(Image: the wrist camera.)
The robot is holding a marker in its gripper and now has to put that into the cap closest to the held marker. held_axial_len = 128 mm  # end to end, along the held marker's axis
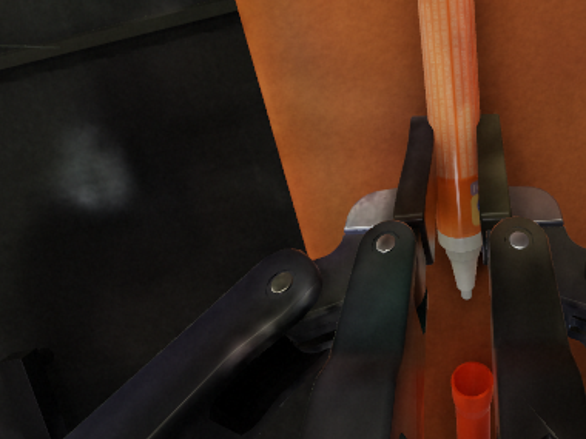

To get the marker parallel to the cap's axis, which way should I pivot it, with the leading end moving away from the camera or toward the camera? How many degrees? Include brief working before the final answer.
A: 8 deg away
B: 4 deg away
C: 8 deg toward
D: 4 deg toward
If it were straight, the marker would be seen about 55° from end-on
It's seen about 47° from end-on
Its rear end leans 55 - 47 = 8° toward the camera, so its leading end points away from the camera
Final answer: C
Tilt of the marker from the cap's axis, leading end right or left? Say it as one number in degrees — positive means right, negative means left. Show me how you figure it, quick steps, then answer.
Leading end at (466, 297)
50 mm back along its center line: (457, 163)
If it were straight, that would be at (462, 156)
The difference has a component of 4.9 px left
At about 3.09 px/mm, that's 4.9 / 3.09 = 1.6 mm
Its rear end leans asin(1.6 / 50) = 2° that way, so its leading end points right
Final answer: +2
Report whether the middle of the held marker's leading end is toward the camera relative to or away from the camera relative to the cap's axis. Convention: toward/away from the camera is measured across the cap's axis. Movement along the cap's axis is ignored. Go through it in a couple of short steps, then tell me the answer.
Leading end at (466, 297), cap at (472, 379)
Gap along the axis ≈ 29.5 mm
Pushed straight in, it lands at (469, 375)
Its miss has a component of 3.9 px away from the camera
Scale that way ≈ 2.54 px/mm
Offset = 3.9 / 2.54 = 1.5 mm
Final answer: away
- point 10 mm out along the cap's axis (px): (471, 352)
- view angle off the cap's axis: 45 deg
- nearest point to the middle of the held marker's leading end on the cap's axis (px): (469, 300)
